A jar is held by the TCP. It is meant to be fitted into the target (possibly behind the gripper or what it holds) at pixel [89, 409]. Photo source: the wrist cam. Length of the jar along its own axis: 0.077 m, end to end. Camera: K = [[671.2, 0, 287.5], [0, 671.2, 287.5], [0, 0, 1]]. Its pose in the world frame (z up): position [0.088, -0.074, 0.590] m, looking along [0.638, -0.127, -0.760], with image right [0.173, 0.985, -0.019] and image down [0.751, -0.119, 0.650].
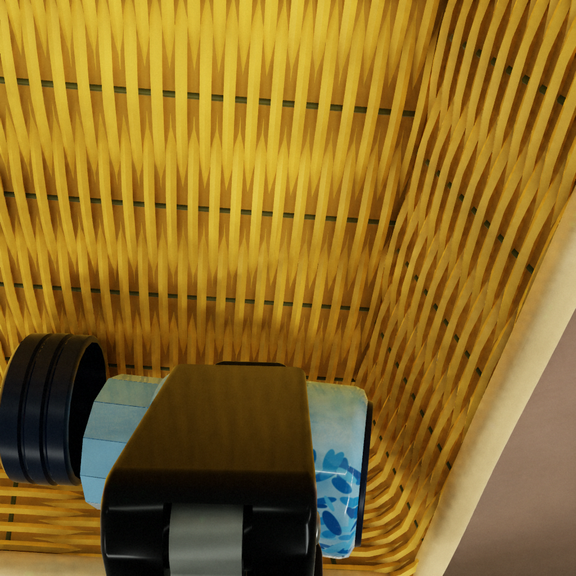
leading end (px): (109, 439)
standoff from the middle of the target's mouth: 7.9 mm
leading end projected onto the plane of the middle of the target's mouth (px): (83, 438)

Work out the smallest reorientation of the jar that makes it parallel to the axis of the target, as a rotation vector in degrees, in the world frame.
[-8, 2, -4]

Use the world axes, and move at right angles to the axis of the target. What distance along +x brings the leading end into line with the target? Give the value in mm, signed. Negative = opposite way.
-3.1

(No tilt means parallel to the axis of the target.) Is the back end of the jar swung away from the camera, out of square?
No

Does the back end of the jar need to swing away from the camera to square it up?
Yes

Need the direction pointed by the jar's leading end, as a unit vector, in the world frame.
[-0.15, -0.98, -0.14]

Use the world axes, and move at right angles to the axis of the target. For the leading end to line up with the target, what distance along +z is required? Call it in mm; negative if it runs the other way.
-8.6

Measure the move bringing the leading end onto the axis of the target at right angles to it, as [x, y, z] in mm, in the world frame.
[-3.1, 0.7, -8.6]

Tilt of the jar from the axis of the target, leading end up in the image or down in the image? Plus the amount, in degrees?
up, 3.9°

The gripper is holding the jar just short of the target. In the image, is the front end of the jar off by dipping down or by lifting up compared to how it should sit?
up
